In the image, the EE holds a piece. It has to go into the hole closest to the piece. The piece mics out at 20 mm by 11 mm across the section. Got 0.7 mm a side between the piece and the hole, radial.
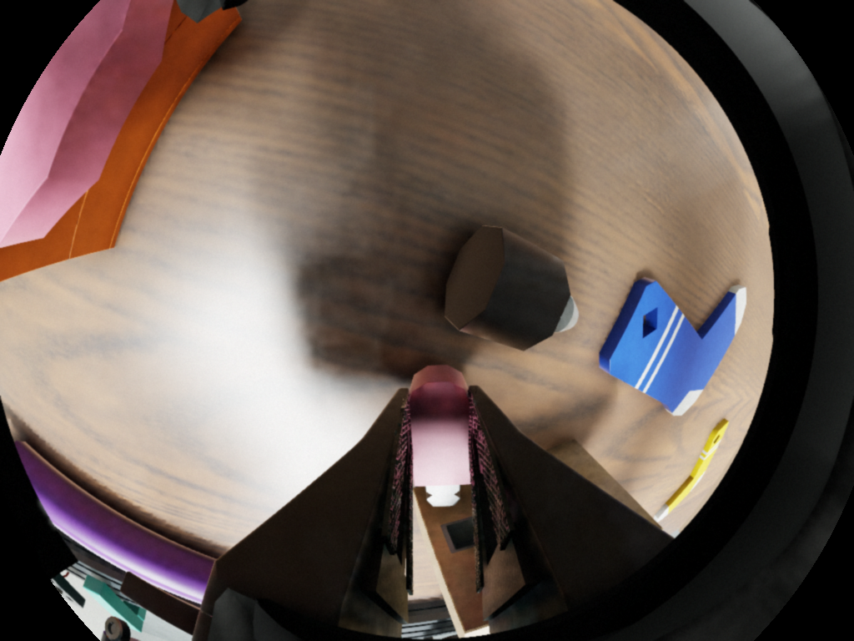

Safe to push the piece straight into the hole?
No. Swing the piece's rear end 2° toward the viewer, pivoting on its leading end. Roll it 16° anticlockwise, as seen from its rear end. Move the piece 13.2 mm to the right and 7.4 mm toward the viewer. Then guide it straight in.
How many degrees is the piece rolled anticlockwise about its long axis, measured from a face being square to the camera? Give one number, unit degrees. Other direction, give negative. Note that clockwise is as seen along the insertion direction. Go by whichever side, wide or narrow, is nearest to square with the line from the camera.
-1
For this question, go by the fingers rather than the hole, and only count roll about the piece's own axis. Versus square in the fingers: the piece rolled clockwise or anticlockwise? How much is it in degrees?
clockwise, 1°
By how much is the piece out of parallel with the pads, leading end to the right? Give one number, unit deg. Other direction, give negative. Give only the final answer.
1
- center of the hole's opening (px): [476, 530]
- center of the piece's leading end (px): [443, 502]
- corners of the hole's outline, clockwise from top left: [445, 525], [494, 511], [506, 533], [455, 549]
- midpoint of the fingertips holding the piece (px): [439, 401]
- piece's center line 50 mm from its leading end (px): [438, 398]
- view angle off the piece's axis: 39°
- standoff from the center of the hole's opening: 10.1 mm
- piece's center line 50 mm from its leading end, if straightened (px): [439, 401]
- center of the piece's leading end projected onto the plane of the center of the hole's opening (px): [444, 515]
